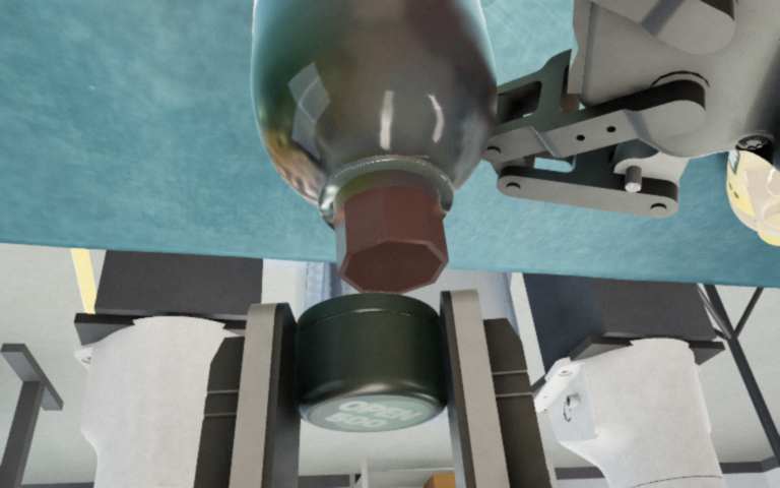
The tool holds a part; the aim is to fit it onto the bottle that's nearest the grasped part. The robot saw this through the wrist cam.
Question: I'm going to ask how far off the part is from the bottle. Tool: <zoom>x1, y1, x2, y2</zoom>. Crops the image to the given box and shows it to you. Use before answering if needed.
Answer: <zoom>230, 160, 500, 430</zoom>
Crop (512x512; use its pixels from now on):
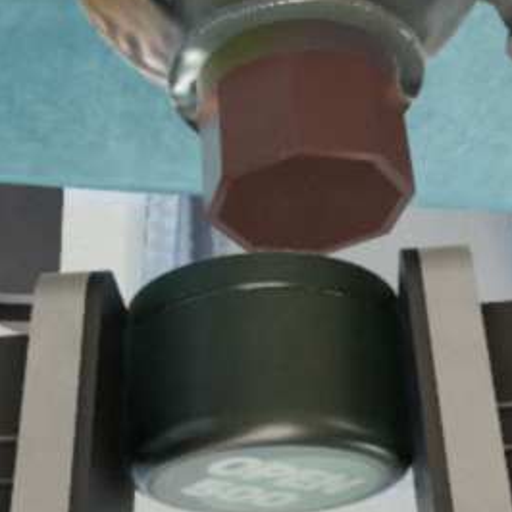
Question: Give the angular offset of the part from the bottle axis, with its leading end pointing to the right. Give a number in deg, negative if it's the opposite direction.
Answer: 1
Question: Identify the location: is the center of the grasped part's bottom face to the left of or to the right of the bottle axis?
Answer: left
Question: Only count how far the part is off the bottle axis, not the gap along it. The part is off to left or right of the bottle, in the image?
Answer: Left
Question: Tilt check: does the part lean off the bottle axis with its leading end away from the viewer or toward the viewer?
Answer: toward
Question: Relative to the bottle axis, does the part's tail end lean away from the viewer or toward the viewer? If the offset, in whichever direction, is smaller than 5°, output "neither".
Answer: neither
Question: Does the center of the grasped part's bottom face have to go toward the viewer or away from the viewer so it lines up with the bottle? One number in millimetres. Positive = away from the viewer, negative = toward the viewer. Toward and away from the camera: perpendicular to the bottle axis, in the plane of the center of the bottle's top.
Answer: -0.1
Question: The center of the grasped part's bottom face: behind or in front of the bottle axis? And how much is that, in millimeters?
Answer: 0.1 mm behind
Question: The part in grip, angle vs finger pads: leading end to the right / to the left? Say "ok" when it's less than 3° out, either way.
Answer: ok
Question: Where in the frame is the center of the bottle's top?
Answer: (309, 206)
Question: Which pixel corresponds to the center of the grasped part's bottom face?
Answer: (263, 311)
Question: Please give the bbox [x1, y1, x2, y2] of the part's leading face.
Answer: [126, 249, 397, 363]
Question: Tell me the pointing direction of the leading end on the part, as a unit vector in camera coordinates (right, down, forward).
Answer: [-0.05, -0.85, 0.52]
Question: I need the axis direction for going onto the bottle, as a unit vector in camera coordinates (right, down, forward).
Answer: [-0.08, -0.83, 0.55]
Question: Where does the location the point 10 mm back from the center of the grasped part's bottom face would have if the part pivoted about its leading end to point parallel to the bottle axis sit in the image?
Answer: (268, 397)
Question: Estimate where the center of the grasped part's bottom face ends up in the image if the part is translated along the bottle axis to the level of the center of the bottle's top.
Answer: (256, 211)
